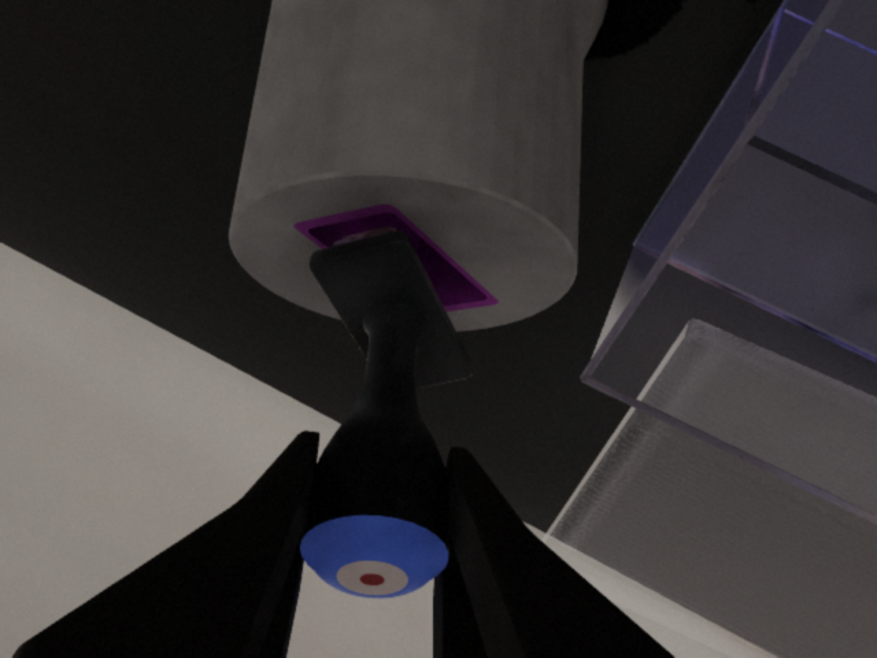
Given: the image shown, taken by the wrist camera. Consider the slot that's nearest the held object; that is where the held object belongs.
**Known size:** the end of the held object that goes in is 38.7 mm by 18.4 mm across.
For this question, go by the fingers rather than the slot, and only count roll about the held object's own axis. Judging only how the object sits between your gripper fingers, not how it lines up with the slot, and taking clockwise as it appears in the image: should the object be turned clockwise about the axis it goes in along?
Yes

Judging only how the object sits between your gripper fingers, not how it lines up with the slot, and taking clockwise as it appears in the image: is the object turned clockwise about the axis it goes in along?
No

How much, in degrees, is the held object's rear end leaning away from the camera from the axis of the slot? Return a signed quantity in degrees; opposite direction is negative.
-20

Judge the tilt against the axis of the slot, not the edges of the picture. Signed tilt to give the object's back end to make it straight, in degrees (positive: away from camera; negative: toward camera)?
+20°

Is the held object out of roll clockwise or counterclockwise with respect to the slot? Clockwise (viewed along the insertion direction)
Clockwise

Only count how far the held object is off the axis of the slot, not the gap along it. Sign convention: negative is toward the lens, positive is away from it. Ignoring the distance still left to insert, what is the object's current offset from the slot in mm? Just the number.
-3.5

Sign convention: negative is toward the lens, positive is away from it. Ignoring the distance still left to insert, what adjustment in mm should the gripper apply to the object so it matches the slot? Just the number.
3.5

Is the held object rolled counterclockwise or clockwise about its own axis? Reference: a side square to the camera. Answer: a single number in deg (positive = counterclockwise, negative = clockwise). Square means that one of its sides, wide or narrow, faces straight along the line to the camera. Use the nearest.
25
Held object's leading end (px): [397, 292]
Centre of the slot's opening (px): [402, 266]
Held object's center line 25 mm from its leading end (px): [388, 393]
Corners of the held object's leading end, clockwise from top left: [332, 237], [395, 221], [456, 341], [400, 353]
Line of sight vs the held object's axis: 46 deg
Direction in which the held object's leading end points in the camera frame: [0.04, -0.74, 0.67]
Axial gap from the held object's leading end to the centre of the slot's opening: 7.2 mm
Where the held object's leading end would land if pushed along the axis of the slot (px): [401, 258]
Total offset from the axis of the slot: 3.6 mm
